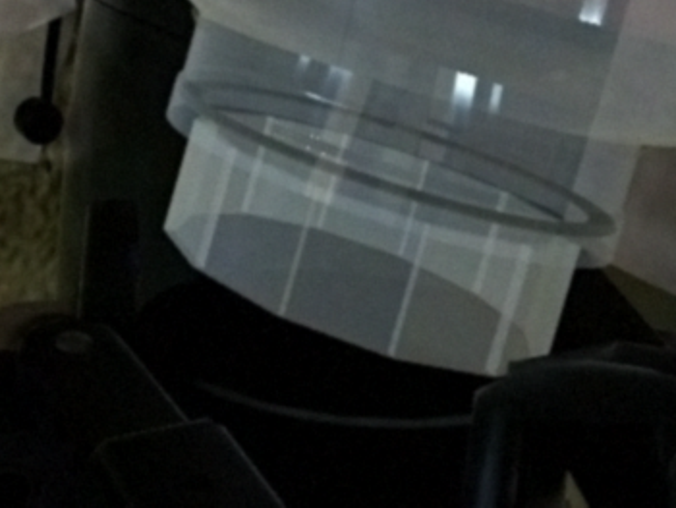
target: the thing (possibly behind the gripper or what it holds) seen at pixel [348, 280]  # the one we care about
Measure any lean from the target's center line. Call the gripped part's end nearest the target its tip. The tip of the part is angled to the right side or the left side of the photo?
It is angled to the left side.
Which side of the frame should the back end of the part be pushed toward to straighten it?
Left
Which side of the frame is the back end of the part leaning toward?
Right
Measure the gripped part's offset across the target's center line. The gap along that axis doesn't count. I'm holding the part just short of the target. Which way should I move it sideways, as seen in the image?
Left.
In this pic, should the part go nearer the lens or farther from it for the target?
Nearer
